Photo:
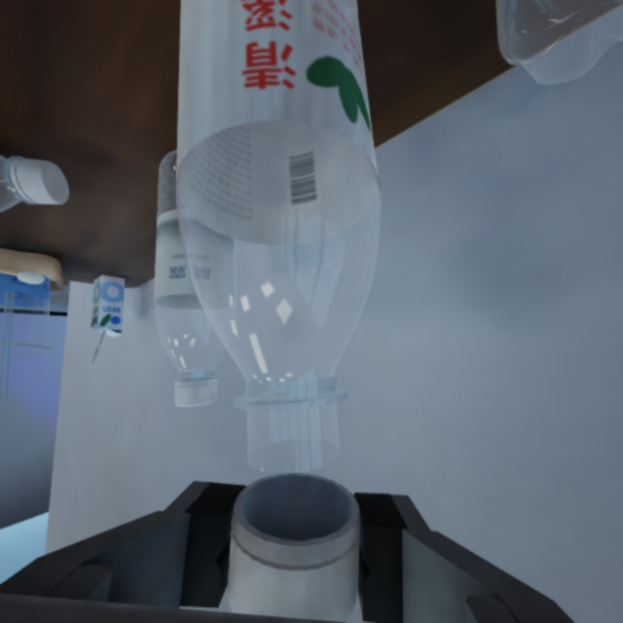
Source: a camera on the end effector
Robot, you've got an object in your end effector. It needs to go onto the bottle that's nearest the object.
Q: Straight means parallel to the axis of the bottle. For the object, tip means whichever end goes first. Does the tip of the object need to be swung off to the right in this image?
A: No.
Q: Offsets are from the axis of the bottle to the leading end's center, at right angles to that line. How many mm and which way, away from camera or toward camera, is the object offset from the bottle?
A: 7.9 mm toward the camera.
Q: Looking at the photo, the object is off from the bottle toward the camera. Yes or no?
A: Yes
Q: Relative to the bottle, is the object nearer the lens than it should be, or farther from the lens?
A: Nearer
